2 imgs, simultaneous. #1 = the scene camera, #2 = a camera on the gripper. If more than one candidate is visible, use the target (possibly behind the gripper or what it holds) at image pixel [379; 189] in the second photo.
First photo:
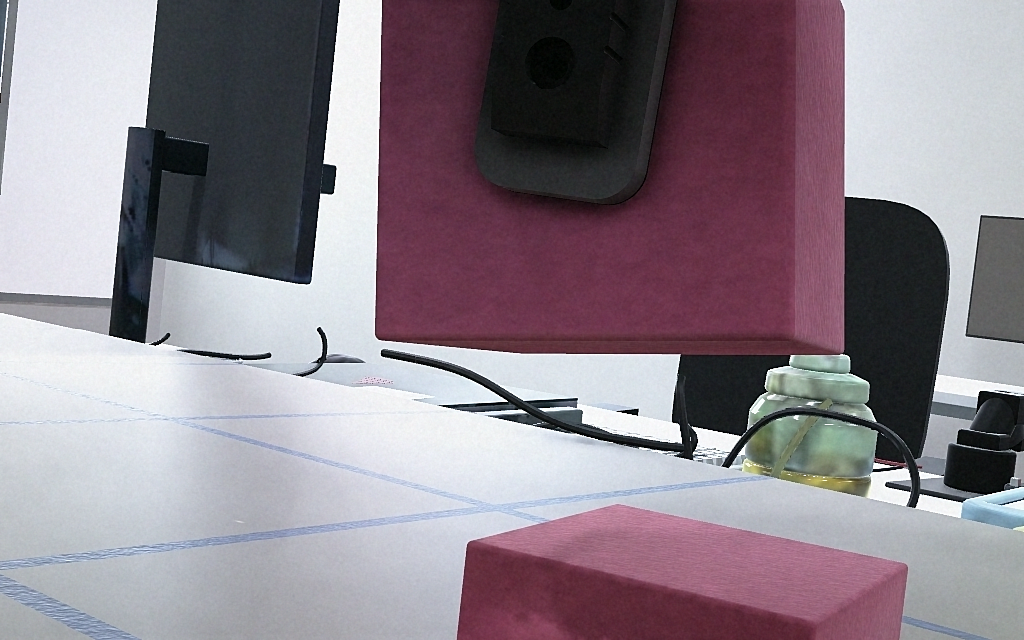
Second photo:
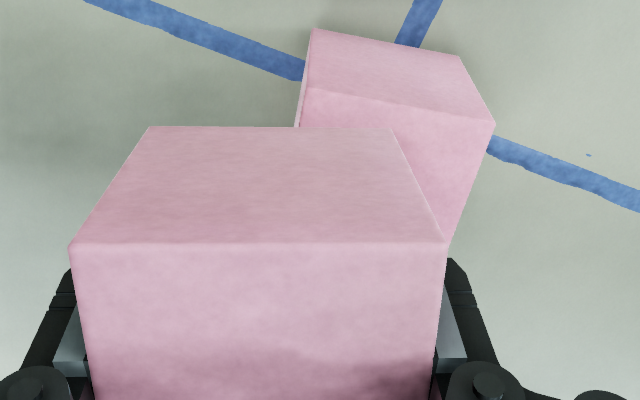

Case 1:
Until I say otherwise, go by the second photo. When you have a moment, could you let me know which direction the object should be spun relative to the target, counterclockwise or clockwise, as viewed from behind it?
Clockwise

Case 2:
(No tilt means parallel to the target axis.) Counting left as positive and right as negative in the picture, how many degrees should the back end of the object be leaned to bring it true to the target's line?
4°

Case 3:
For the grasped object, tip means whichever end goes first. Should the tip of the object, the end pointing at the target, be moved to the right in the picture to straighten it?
Yes

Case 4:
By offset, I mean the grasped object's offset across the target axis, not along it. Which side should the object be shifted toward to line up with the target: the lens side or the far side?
the far side

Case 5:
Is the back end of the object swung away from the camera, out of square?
No

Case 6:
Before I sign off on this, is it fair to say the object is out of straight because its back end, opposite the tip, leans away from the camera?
No

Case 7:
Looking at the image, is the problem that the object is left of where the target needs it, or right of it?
It's left of it.

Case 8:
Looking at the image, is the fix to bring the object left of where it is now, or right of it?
The fix is to bring it right.

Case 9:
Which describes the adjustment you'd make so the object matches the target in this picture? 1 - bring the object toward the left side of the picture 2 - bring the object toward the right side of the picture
2
